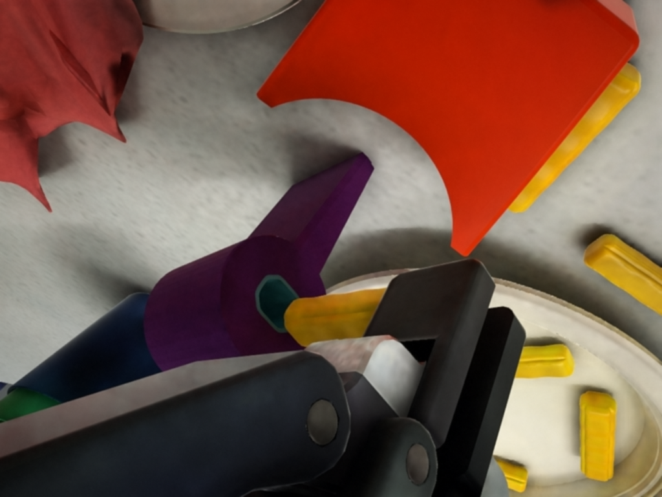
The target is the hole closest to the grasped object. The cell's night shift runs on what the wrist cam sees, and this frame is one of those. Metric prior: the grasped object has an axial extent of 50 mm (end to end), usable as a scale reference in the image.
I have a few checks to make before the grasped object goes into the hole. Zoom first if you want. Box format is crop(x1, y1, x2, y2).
crop(200, 230, 380, 410)
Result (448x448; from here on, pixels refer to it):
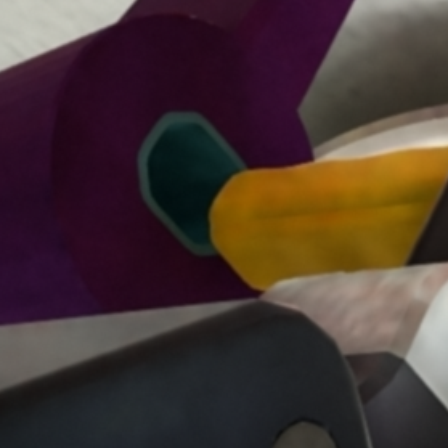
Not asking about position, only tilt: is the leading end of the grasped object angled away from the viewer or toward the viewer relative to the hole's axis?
Away
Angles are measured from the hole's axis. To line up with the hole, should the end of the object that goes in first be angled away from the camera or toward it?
toward
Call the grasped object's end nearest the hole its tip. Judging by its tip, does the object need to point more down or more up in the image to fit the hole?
down
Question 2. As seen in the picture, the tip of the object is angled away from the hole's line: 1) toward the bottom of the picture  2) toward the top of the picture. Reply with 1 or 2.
2
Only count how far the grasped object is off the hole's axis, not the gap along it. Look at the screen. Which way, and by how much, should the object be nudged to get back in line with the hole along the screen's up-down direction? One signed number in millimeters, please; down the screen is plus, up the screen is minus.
-6.4 mm
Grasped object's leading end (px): (244, 231)
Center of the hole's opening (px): (197, 183)
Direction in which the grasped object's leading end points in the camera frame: [-0.69, 0.16, 0.71]
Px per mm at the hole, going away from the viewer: 6.8
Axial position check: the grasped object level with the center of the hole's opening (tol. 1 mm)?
No
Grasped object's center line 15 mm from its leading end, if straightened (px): (345, 208)
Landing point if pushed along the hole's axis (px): (208, 240)
